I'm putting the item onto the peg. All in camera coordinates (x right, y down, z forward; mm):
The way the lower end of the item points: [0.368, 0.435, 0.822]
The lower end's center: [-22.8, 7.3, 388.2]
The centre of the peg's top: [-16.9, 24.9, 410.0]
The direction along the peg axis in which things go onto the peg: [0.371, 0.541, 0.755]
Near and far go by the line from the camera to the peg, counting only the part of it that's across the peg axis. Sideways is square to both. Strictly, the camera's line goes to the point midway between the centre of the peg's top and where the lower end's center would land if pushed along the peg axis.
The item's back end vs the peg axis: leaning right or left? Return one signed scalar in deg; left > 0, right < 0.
+4
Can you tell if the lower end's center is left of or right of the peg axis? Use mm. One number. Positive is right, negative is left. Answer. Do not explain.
+5.0
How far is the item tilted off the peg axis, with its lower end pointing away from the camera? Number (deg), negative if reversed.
+6
